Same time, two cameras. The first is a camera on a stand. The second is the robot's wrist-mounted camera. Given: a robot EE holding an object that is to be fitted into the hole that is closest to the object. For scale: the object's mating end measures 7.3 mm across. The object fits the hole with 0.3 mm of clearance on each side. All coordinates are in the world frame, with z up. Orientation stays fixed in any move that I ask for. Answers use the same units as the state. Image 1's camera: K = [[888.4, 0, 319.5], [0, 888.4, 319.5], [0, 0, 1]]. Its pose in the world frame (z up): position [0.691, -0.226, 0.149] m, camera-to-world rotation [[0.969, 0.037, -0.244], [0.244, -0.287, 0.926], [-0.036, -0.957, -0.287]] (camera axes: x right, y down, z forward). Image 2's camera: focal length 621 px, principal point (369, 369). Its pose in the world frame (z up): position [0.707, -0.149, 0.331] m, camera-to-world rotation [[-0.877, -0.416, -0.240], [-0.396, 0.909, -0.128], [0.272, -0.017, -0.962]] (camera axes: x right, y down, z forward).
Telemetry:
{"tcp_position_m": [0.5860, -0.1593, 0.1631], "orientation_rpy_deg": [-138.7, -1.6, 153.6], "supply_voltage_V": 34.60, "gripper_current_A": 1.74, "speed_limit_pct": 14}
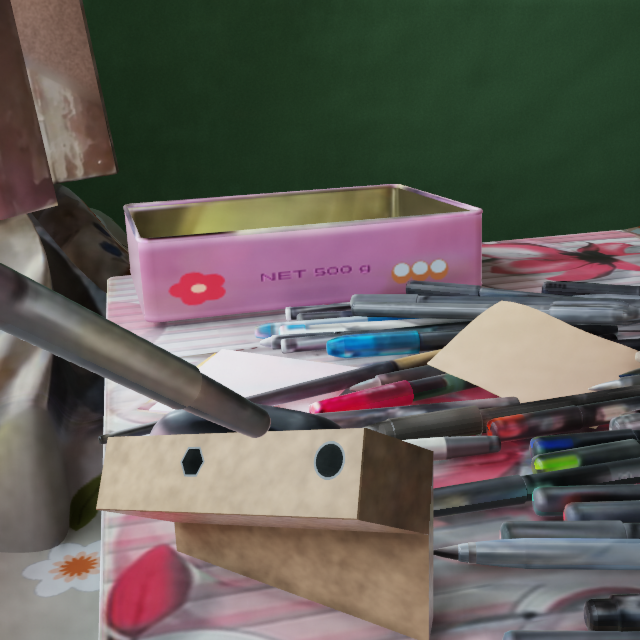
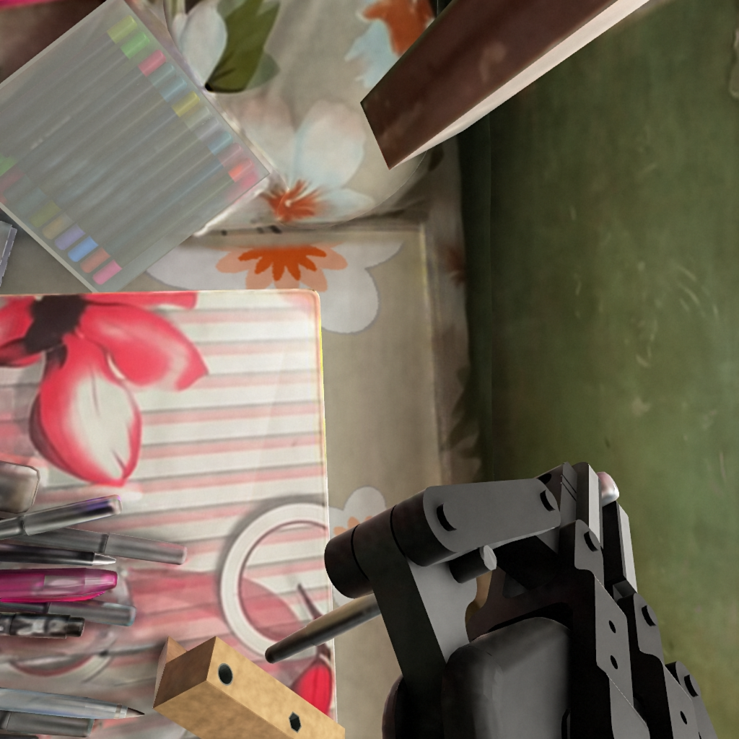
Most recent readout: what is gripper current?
1.74 A
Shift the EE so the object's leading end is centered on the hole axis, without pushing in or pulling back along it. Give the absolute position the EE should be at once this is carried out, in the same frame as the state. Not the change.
[0.5855, -0.1609, 0.1603]
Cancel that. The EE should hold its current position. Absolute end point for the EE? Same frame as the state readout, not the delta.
[0.5860, -0.1593, 0.1631]
